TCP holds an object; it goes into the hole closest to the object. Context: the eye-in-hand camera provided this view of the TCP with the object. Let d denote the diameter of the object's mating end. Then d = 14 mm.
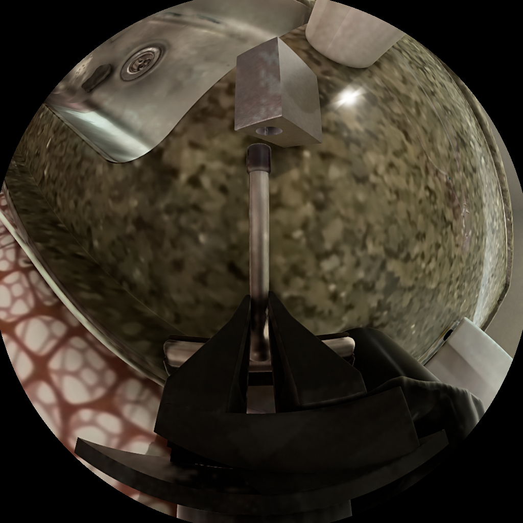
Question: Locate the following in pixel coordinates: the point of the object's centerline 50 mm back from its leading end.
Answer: [259, 231]
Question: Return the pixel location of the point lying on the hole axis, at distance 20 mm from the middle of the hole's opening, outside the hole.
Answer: [269, 163]
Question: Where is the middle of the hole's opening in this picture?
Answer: [269, 131]
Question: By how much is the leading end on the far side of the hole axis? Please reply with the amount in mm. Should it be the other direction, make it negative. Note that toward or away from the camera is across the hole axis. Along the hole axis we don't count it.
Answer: 5.3
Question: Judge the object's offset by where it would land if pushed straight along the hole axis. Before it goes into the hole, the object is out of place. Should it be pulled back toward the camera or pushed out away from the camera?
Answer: Pulled back
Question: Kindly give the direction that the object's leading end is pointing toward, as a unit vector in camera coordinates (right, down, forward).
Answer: [0.00, -0.99, -0.13]
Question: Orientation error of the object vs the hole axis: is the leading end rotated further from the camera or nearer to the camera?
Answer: further
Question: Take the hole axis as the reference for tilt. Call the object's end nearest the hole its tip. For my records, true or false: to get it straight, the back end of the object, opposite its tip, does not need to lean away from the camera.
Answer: False
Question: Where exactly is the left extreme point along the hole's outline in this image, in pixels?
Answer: [255, 131]
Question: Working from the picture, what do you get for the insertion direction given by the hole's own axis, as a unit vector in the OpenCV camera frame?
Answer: [-0.01, -0.94, -0.33]
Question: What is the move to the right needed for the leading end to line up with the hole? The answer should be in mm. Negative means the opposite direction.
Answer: 6.0
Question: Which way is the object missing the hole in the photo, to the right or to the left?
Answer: It's missing it to the left.
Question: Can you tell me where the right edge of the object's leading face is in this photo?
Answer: [270, 147]
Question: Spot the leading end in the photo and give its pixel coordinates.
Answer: [258, 147]
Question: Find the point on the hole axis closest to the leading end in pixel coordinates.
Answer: [269, 145]
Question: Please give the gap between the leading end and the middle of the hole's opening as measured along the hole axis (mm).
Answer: 9.0 mm
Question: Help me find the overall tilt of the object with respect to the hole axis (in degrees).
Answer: 12°
